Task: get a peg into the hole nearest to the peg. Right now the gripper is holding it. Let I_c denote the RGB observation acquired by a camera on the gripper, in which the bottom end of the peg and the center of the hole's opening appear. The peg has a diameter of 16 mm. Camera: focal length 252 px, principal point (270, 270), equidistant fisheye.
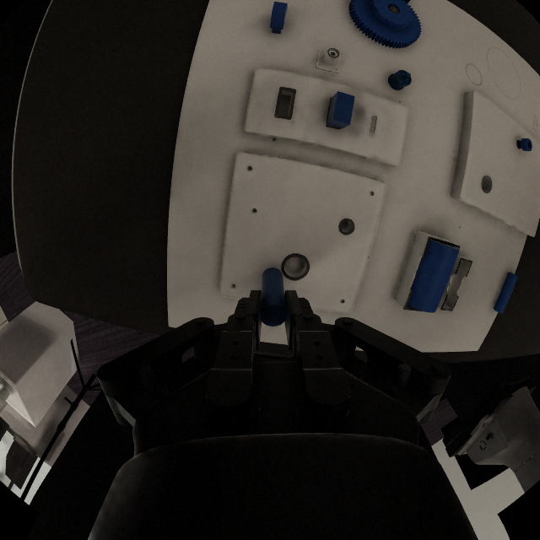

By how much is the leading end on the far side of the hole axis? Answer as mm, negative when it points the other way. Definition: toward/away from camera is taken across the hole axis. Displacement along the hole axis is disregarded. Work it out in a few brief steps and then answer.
Leading end at (272, 276), hole at (295, 267)
Gap along the axis ≈ 1.3 mm
Pushed straight in, it lands at (272, 275)
Its miss has a component of 4.8 px further from the camera
Scale that way ≈ 1.21 px/mm
Offset = 4.8 / 1.21 = 4.0 mm
Answer: 4.0
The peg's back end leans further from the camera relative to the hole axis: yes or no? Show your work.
Leading end at (272, 276)
30 mm back along its center line: (272, 298)
If it were straight, that would be at (273, 294)
The difference has a component of 3.3 px further from the camera
At about 1.35 px/mm, that's 3.3 / 1.35 = 2.4 mm
Its back end leans asin(2.4 / 30) = 5° that way, so its leading end points nearer to the camera
Answer: Yes
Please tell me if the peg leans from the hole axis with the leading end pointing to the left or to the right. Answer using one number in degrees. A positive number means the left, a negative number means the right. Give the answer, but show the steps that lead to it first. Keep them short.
Leading end at (272, 276)
30 mm back along its center line: (272, 298)
If it were straight, that would be at (273, 294)
The difference has a component of 0.9 px to the left
At about 1.52 px/mm, that's 0.9 / 1.52 = 0.6 mm
Its back end leans asin(0.6 / 30) = 1° that way, so its leading end points to the right
Answer: -1
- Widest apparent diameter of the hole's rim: 23 px
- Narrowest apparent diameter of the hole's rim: 21 px
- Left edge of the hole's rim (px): (284, 269)
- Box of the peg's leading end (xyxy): [261, 267, 282, 285]
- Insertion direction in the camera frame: [-0.01, -0.37, 0.93]
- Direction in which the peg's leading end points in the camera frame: [0.00, -0.45, 0.89]
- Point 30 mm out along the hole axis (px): (300, 284)
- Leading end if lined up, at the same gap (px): (295, 267)
